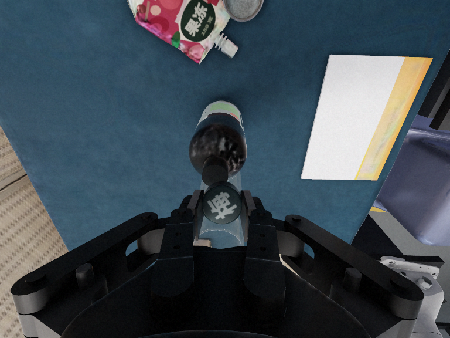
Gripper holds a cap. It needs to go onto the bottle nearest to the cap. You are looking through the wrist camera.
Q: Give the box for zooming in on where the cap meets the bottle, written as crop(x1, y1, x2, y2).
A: crop(170, 140, 270, 240)
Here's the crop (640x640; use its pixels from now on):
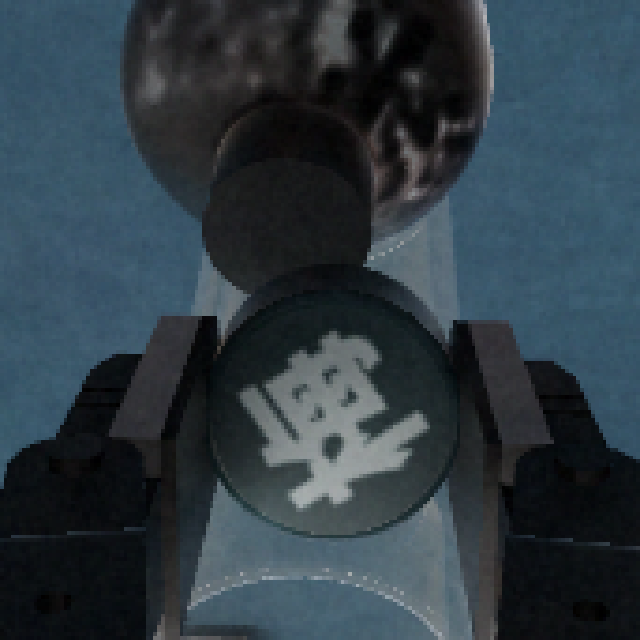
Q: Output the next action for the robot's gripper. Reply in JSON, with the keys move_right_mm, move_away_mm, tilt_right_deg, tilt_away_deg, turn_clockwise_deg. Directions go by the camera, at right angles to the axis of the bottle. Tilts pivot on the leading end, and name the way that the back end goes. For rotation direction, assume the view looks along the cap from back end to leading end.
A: {"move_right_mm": -7.8, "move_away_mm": -3.3, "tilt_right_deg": 1, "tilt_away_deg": 21, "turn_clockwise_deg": 0}
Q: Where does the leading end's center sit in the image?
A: (334,380)
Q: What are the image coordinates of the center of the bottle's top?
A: (287,233)
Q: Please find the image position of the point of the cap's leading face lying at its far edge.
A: (323,494)
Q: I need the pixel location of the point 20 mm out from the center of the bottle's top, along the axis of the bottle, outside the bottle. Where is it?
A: (277,317)
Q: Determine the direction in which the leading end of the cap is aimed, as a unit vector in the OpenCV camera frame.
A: [0.00, -0.16, 0.99]
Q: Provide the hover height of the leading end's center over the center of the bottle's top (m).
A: 0.0275 m
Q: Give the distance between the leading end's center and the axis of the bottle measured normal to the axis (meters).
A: 0.0084 m
